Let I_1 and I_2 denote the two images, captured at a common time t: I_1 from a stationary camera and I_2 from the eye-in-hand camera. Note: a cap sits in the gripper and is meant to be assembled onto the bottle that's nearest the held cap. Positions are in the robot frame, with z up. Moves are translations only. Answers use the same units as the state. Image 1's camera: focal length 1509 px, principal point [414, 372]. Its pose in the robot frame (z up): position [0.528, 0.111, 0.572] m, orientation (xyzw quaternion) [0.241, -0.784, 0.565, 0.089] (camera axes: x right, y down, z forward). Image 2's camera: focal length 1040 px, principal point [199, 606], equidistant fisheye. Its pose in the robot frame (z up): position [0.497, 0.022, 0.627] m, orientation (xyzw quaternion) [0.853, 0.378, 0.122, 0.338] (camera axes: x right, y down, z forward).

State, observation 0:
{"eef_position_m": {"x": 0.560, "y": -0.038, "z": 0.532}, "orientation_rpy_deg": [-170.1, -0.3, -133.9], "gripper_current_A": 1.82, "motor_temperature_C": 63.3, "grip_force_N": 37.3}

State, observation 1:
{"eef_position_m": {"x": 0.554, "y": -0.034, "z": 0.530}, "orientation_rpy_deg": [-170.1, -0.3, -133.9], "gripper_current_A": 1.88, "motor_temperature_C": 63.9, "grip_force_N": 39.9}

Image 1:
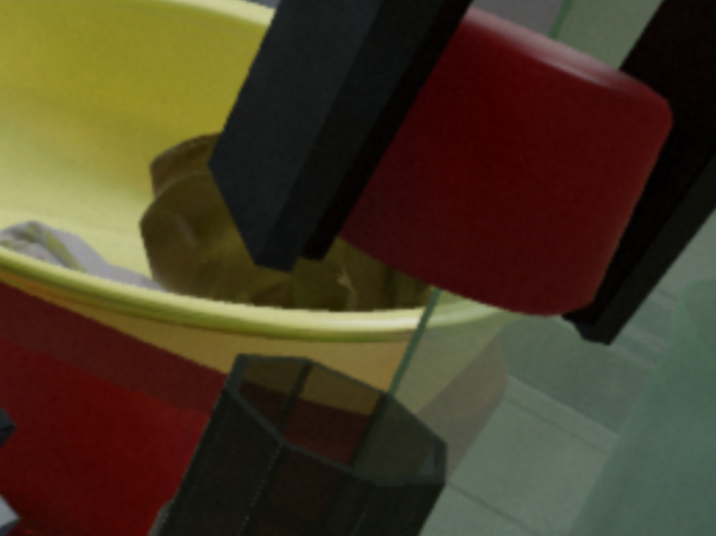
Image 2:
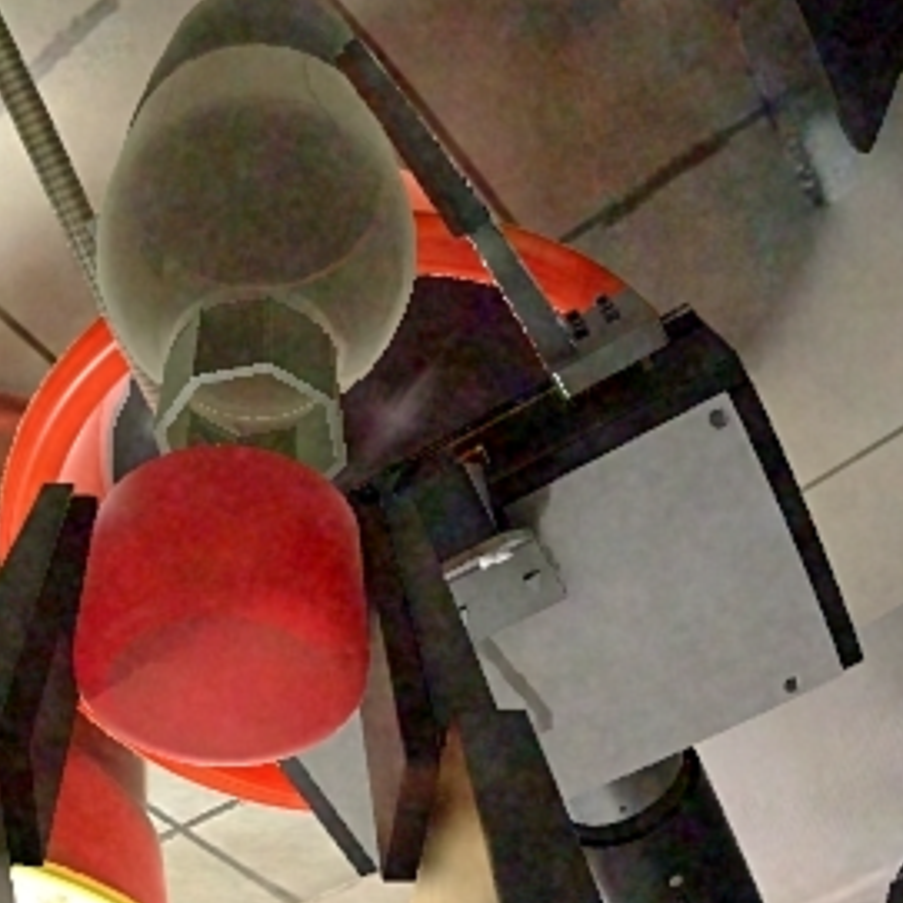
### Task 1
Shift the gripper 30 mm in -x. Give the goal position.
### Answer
{"x": 0.524, "y": -0.034, "z": 0.530}
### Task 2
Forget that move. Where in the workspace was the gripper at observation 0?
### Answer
{"x": 0.560, "y": -0.038, "z": 0.532}
